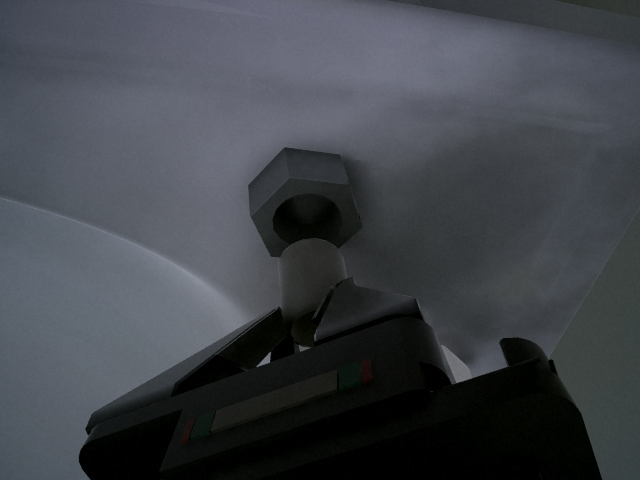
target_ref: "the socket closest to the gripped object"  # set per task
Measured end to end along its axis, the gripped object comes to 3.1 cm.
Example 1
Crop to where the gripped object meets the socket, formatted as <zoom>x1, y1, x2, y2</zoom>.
<zoom>200, 110, 400, 310</zoom>
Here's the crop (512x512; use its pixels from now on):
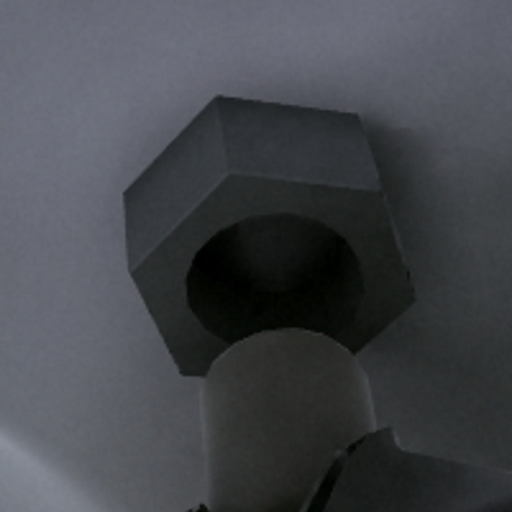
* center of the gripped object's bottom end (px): (284, 387)
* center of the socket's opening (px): (277, 287)
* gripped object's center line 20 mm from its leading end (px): (303, 492)
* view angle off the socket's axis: 39.1°
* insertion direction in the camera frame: [-0.13, -0.64, 0.75]
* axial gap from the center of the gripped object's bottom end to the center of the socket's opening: 7 mm
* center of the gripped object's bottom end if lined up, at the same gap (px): (283, 320)
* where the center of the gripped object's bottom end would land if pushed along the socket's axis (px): (279, 353)

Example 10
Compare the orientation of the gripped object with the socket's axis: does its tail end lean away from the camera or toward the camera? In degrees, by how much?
away, 0.7°

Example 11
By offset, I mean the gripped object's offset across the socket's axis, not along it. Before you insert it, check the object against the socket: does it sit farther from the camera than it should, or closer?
Farther

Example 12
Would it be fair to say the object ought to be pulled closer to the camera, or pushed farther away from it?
pulled
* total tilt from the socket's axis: 0.7°
